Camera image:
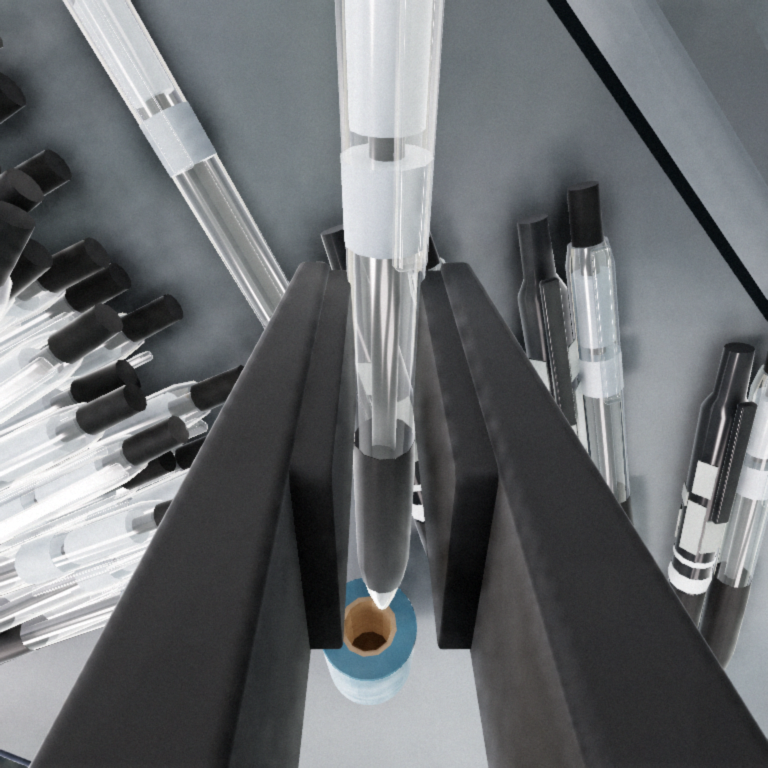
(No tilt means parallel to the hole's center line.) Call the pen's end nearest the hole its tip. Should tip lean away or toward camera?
away
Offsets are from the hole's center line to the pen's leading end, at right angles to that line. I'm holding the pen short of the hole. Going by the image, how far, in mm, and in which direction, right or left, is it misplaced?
4 mm, right
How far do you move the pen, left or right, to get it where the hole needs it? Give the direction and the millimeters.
4 mm left
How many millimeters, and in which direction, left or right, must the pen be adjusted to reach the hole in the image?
4 mm, left
